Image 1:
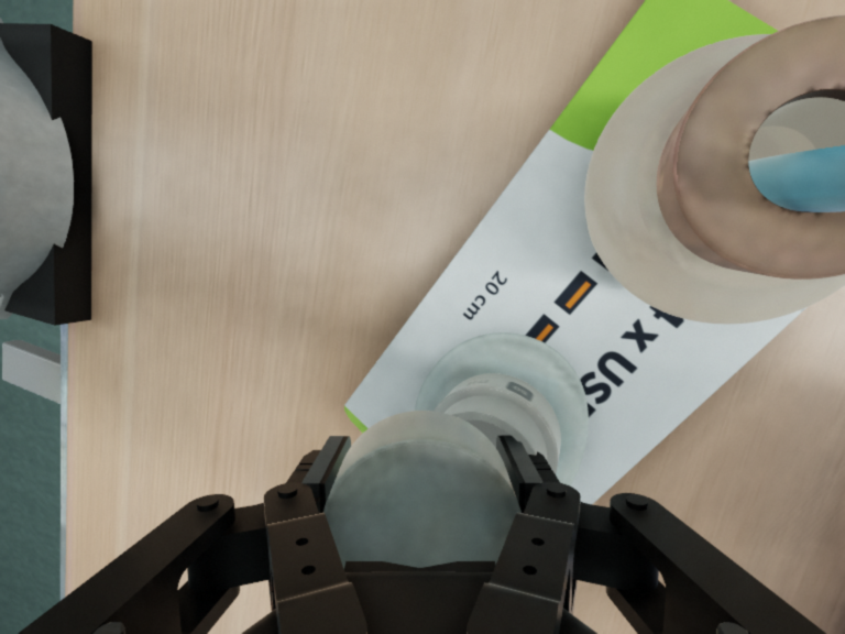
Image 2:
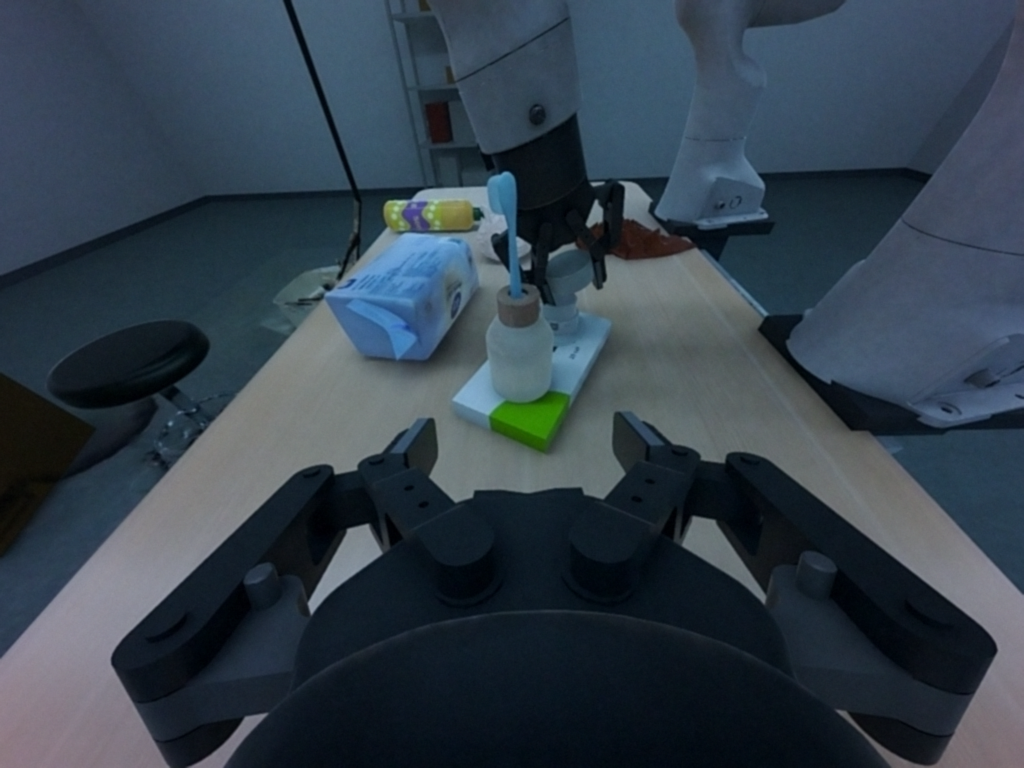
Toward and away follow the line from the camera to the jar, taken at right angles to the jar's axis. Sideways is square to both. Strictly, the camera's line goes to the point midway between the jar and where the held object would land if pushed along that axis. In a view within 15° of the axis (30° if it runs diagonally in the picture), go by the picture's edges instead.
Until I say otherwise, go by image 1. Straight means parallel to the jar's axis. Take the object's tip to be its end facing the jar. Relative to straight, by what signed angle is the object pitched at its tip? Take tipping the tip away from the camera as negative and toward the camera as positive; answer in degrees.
-9.6°

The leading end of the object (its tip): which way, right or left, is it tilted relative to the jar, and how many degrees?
Left, 16.3°

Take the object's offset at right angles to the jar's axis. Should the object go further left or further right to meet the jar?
right
